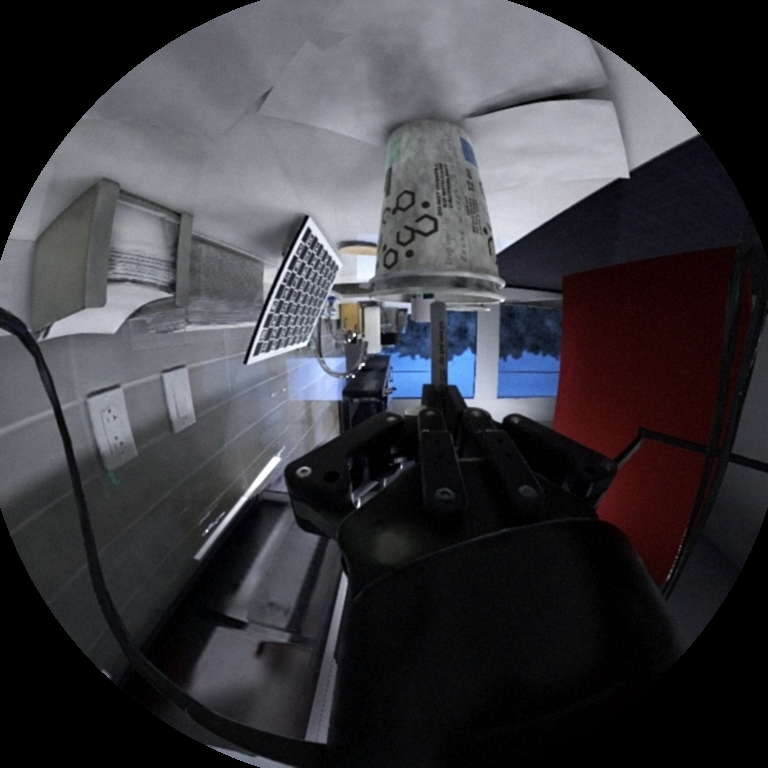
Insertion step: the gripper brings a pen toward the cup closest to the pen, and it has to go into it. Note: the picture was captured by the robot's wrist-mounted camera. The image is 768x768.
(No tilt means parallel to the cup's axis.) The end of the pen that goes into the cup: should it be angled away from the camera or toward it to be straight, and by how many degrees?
Toward the camera, 22.8°
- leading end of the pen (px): (437, 305)
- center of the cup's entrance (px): (437, 298)
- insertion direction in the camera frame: [-0.01, -0.98, -0.22]
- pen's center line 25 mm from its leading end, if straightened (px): (437, 342)
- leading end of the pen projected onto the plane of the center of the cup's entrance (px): (437, 298)
